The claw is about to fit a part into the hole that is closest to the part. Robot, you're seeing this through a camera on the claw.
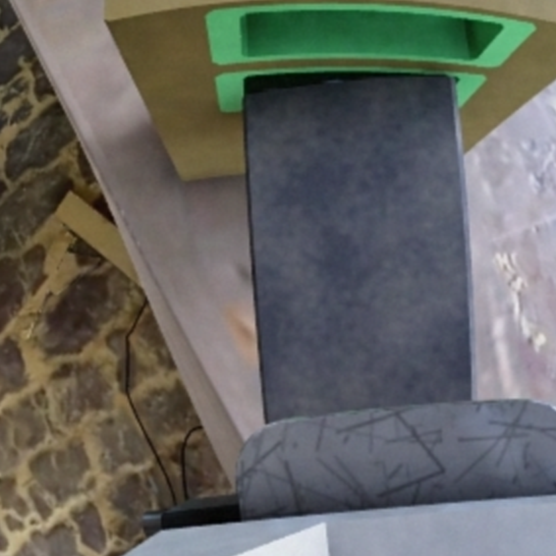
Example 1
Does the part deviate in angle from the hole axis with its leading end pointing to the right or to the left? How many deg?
1 deg right
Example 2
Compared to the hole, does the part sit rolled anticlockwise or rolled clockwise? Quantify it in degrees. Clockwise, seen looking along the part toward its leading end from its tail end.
14 deg anticlockwise
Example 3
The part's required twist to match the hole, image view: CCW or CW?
CW
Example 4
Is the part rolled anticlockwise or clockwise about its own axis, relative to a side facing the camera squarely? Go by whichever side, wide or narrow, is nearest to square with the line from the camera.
anticlockwise
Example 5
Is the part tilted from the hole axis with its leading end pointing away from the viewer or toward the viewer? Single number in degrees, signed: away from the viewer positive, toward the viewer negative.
0
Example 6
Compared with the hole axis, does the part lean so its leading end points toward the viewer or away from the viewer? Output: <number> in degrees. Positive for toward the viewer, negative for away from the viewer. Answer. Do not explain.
0
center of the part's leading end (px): (349, 91)
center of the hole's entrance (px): (349, 87)
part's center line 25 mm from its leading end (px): (355, 166)
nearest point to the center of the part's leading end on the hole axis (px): (350, 90)
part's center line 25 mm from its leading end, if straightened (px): (356, 166)
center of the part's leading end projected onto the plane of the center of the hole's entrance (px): (349, 87)
